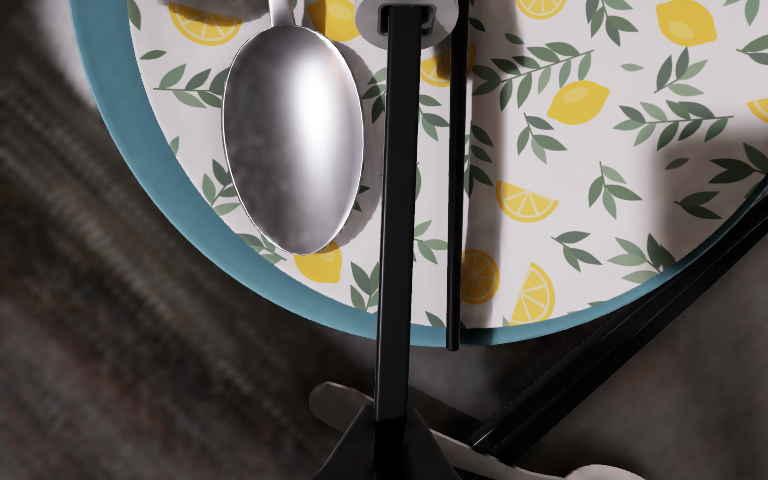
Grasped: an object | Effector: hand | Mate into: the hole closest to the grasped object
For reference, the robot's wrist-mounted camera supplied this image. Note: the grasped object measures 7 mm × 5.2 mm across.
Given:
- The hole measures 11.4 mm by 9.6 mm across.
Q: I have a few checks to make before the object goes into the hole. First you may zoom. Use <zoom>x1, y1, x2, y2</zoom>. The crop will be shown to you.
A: <zoom>340, 0, 480, 140</zoom>
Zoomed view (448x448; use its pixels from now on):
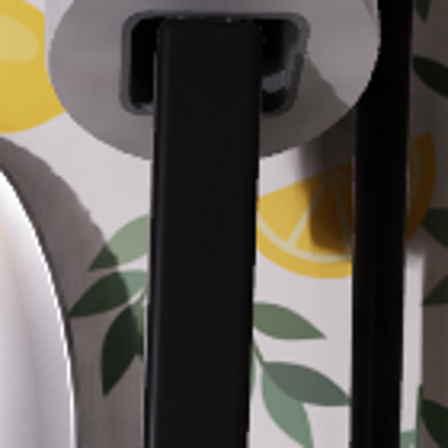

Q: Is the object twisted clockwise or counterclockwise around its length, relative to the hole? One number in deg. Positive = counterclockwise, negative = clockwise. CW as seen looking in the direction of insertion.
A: -1.2

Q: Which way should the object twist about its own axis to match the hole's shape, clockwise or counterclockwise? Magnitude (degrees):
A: counterclockwise, 1.2°

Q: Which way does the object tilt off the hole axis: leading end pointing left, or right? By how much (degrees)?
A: right, 3.8°

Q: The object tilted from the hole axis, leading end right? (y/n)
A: yes

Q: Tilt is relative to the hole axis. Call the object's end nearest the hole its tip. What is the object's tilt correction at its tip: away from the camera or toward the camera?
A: The tip needs 11.9° away from the camera.

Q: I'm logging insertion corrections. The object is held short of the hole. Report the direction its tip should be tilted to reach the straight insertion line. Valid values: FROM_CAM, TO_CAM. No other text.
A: FROM_CAM

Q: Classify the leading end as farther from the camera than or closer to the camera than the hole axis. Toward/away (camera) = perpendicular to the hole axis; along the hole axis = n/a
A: closer

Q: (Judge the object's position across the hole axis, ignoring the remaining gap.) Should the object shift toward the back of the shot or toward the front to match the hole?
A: Toward the back
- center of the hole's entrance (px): [211, 66]
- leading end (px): [209, 33]
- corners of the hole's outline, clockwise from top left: [131, 16], [303, 18], [284, 112], [128, 111]
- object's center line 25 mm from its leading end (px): [195, 408]
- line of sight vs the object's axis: 63.2°
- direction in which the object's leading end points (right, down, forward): [0.04, -1.00, 0.00]
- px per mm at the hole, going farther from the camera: 9.7
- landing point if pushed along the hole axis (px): [208, 24]
